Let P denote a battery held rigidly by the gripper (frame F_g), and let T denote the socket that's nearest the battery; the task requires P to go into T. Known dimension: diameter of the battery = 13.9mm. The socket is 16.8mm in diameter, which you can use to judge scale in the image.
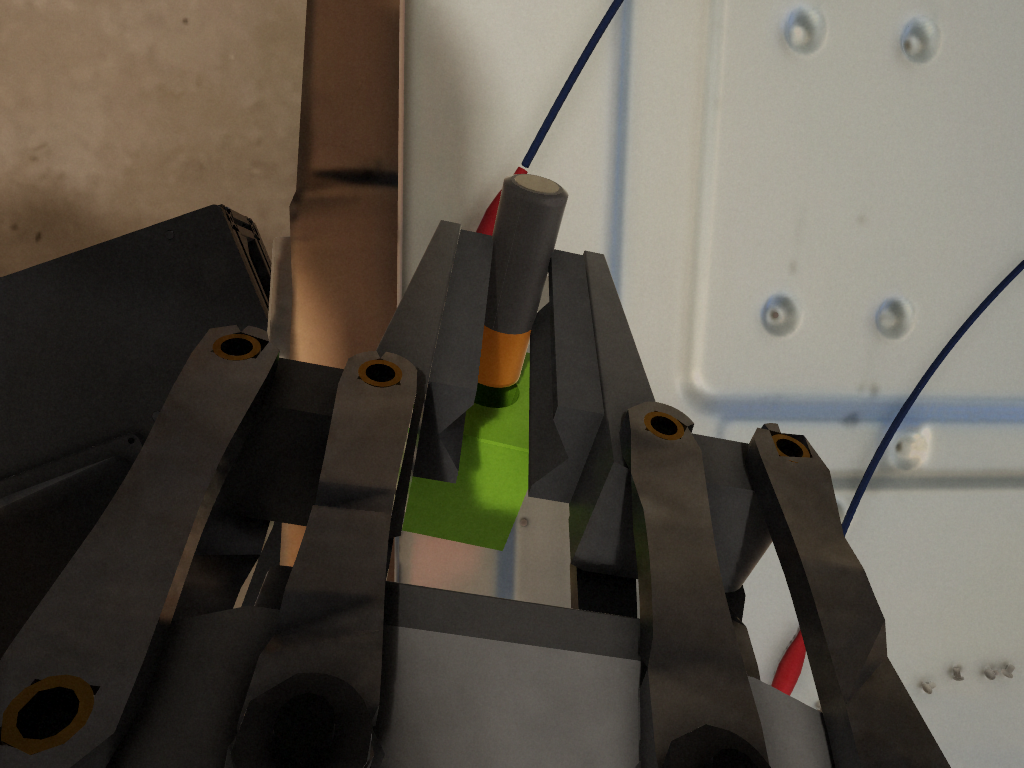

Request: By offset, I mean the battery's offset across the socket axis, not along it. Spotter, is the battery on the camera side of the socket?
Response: No
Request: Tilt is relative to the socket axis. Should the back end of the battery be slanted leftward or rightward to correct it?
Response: It should be slanted rightward.
